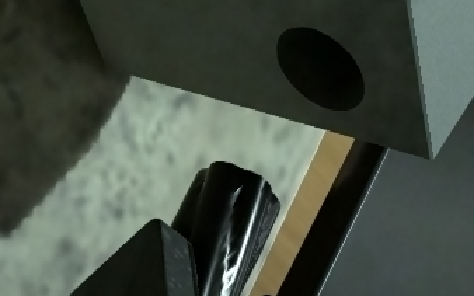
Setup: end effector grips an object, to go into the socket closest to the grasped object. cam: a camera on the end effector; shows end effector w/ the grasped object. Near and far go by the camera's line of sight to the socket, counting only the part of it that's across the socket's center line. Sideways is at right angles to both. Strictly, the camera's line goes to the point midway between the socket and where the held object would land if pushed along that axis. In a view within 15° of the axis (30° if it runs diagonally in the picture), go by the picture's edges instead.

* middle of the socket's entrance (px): (319, 70)
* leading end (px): (240, 187)
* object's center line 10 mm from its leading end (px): (218, 234)
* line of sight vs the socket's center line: 52.9 degrees
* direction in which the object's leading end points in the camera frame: [0.35, -0.72, 0.60]
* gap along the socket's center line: 21 mm
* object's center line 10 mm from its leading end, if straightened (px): (208, 228)
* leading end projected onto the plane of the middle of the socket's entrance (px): (301, 108)
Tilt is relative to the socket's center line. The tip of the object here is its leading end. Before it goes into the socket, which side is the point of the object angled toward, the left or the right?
It's angled toward the left.
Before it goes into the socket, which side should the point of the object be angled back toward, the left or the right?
It should be angled back toward the right.
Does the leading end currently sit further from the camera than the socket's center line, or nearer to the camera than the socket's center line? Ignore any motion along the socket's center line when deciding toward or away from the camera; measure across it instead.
further
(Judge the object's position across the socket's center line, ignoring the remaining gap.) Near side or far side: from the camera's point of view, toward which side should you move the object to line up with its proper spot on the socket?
Near side
